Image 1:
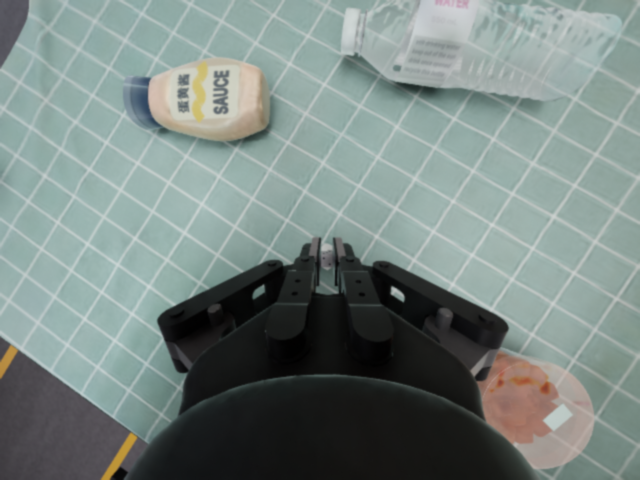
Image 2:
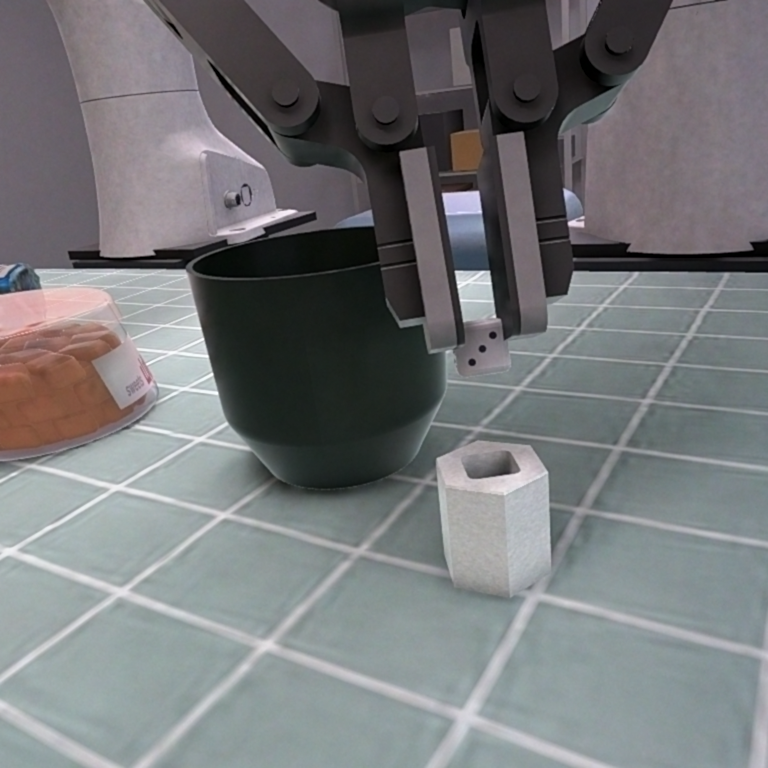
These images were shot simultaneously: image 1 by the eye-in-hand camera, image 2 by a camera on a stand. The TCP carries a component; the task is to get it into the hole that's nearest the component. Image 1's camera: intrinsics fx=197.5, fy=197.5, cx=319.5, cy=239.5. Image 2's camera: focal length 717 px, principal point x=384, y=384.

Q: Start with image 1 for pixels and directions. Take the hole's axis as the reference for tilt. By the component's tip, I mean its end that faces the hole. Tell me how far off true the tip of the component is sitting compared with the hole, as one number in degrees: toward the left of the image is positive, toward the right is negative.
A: 2°
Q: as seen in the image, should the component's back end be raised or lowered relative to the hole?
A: it should be raised.
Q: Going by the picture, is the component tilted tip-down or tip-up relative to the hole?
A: tip-up
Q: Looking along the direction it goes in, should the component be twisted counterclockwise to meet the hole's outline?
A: Yes.
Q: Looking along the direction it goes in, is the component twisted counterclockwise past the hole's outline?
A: No.
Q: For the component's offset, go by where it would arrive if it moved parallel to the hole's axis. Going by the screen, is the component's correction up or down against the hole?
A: The correction is down on the screen.
